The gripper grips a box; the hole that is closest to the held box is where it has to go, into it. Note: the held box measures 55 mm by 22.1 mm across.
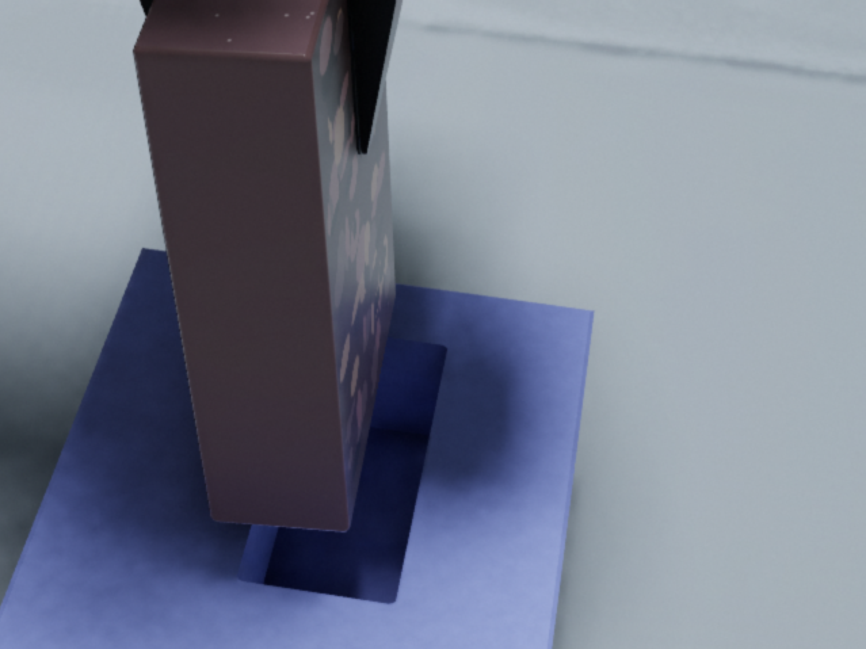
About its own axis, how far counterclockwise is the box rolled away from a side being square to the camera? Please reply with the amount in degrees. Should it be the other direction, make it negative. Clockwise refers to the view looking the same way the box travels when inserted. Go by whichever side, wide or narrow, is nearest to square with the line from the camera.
-14

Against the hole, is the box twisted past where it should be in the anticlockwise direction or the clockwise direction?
anticlockwise

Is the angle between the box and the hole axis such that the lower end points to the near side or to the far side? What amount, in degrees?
near side, 1 degree

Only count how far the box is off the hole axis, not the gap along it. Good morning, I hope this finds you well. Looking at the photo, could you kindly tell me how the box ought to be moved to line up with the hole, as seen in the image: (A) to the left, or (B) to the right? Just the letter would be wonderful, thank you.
B

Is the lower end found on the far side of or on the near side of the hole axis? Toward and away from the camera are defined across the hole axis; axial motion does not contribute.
far side

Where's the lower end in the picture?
(308, 402)

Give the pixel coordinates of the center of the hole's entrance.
(348, 455)

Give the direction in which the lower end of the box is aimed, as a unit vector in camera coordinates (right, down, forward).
[0.03, 0.70, 0.72]

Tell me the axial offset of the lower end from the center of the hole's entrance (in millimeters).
9.3 mm

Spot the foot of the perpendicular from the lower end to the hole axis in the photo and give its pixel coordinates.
(349, 418)

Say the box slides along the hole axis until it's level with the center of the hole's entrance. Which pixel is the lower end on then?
(308, 439)
